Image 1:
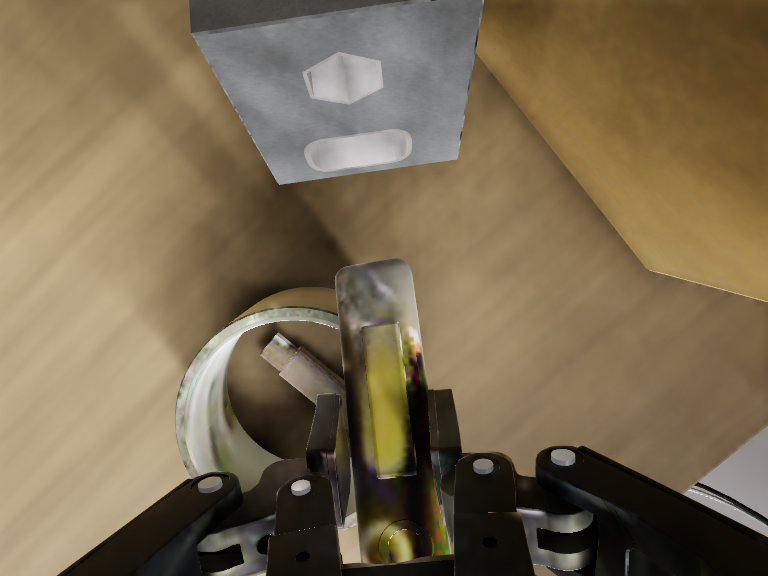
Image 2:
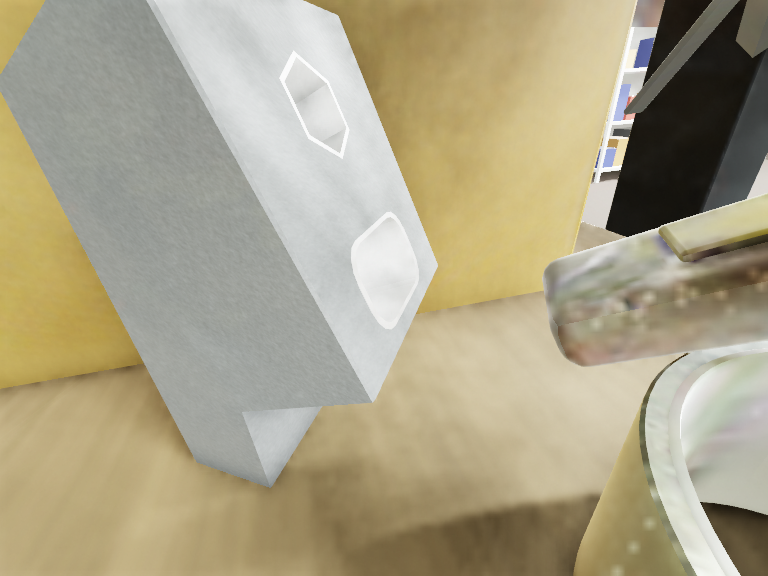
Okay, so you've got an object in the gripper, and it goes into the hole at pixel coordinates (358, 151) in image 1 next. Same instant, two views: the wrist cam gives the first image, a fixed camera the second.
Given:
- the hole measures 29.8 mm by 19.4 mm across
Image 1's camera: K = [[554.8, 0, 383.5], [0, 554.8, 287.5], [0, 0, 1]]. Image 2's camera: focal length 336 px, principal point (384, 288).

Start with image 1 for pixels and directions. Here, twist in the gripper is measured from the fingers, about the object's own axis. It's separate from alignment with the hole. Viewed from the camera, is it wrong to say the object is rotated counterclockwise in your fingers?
No
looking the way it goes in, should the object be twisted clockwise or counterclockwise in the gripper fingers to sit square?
clockwise
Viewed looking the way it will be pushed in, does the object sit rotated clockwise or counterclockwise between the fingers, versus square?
counterclockwise
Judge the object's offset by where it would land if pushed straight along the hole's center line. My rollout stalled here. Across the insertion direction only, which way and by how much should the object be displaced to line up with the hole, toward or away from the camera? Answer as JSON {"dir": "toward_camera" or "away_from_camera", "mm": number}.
{"dir": "toward_camera", "mm": 20.3}
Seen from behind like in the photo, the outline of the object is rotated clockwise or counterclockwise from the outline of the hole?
counterclockwise
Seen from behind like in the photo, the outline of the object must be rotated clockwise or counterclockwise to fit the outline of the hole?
clockwise
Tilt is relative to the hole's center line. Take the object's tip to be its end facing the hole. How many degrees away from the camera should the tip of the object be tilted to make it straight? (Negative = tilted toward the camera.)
-5°
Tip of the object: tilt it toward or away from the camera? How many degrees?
Toward, 5°
